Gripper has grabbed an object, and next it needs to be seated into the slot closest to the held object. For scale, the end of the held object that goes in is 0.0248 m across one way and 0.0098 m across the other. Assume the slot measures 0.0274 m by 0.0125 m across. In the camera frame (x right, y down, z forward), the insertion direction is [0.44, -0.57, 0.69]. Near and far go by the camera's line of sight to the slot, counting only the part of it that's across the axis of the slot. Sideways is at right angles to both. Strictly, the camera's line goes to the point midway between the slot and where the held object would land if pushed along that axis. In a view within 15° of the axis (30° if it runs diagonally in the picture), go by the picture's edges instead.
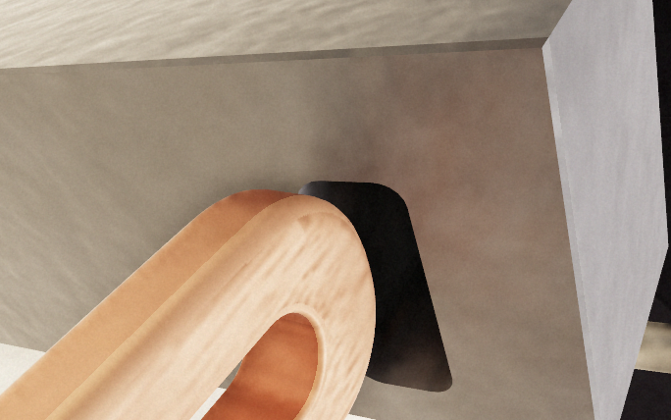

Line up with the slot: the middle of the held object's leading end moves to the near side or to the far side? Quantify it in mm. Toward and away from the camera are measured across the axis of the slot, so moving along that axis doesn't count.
Far side, 4.6 mm

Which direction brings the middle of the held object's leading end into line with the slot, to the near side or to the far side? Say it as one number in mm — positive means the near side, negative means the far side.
-4.6

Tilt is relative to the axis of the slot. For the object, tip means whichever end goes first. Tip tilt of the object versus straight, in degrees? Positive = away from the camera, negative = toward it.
-3.6°

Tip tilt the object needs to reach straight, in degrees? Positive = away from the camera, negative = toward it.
+3.6°

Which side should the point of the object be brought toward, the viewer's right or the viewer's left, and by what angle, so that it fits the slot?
The viewer's left, 4.1°

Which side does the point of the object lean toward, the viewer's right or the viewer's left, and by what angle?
The viewer's right, 4.1°
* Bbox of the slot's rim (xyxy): [299, 180, 450, 390]
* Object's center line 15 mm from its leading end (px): (246, 353)
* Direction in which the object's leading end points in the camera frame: [0.52, -0.57, 0.64]
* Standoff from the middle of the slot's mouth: 2.1 mm
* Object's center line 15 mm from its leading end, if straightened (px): (259, 356)
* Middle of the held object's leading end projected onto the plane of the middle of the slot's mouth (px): (347, 236)
